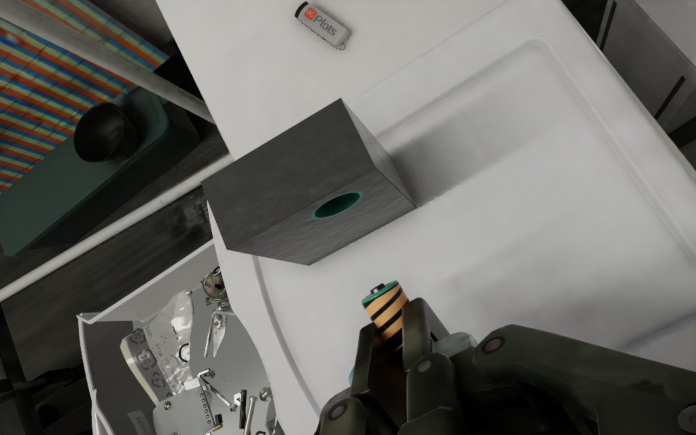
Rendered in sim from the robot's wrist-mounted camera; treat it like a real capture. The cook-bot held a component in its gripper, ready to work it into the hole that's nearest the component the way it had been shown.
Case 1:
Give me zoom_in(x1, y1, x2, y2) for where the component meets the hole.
zoom_in(270, 160, 520, 410)
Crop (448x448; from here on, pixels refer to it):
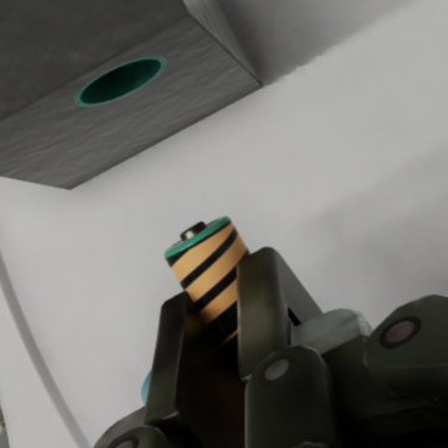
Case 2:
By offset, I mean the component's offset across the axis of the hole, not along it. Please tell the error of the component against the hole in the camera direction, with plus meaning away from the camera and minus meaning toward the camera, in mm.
-4.7 mm
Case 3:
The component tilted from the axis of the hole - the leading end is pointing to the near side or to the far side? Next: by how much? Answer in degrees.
12° to the near side
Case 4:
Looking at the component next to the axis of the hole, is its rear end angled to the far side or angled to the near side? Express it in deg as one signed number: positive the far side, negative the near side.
12
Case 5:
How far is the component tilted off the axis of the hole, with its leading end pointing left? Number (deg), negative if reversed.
6
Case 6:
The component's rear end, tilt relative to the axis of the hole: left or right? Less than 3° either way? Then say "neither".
Right
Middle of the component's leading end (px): (191, 227)
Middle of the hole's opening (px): (120, 81)
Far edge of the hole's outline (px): (126, 93)
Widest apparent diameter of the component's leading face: 72 px
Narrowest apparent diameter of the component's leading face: 4 px
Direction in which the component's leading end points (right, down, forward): [-0.51, -0.86, 0.08]
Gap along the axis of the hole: 33.0 mm
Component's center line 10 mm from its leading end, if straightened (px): (214, 277)
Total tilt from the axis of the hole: 13°
